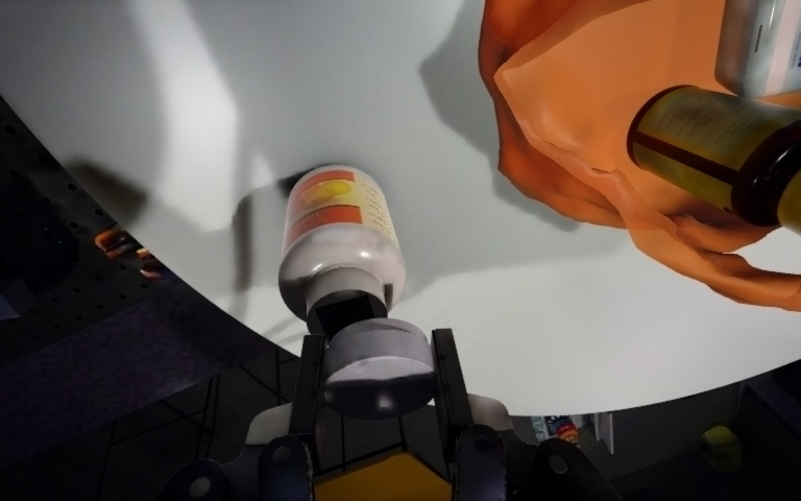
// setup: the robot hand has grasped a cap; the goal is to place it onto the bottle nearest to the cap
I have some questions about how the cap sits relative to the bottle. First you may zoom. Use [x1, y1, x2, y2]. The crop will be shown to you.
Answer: [240, 230, 440, 430]
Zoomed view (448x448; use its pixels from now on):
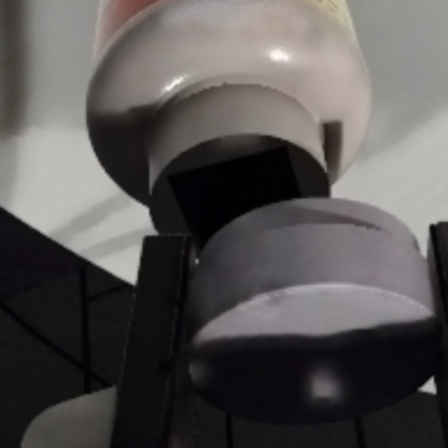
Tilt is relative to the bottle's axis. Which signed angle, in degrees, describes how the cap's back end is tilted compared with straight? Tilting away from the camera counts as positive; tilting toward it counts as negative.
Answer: +6.2°
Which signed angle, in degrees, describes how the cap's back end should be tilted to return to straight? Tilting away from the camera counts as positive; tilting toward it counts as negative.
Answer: -6.2°
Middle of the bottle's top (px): [241, 202]
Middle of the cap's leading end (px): [310, 269]
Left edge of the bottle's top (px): [149, 216]
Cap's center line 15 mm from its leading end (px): [316, 354]
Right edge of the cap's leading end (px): [420, 258]
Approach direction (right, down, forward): [-0.17, -0.57, 0.81]
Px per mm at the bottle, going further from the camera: 4.1
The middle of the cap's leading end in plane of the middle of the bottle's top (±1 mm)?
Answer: No
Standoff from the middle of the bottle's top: 17 mm
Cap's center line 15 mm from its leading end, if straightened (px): [323, 347]
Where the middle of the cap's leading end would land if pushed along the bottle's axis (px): [297, 194]
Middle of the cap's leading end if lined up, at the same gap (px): [248, 278]
